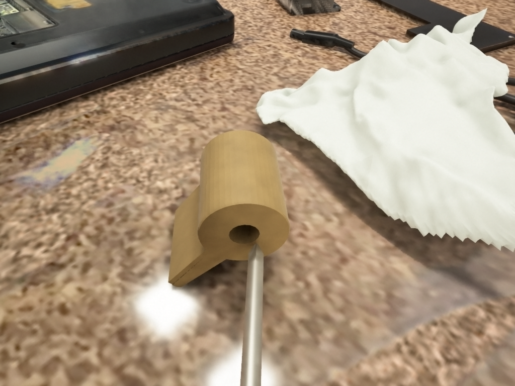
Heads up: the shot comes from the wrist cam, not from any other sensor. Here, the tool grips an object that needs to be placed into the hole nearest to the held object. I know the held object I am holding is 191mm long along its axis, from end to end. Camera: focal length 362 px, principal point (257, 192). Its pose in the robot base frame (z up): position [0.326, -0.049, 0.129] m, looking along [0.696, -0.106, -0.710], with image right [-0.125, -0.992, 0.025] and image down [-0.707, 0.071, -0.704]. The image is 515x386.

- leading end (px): (256, 244)
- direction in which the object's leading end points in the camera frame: [0.02, -0.60, 0.80]
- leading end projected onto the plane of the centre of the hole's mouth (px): (256, 241)
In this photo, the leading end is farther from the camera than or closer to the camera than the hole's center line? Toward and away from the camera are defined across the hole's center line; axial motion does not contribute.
farther
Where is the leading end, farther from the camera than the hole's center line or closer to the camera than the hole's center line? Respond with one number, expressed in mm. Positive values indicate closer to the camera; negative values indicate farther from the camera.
-4.1
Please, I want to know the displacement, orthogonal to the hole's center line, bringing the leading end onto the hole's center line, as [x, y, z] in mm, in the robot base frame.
[0.2, 4.1, 3.9]
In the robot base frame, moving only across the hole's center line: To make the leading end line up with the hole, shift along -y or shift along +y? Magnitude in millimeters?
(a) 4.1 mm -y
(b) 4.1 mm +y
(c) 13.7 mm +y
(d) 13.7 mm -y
b
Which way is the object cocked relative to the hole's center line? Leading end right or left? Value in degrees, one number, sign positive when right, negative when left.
+6
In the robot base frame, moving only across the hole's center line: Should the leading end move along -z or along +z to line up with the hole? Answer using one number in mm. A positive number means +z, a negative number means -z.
+3.9
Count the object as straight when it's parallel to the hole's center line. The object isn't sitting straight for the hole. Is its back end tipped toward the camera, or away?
Toward
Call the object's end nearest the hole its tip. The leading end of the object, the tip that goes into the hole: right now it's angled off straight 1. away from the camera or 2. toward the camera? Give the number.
1
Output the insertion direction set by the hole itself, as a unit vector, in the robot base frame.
[1.00, -0.04, 0.00]
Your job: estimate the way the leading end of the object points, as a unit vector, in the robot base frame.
[0.98, -0.15, -0.15]
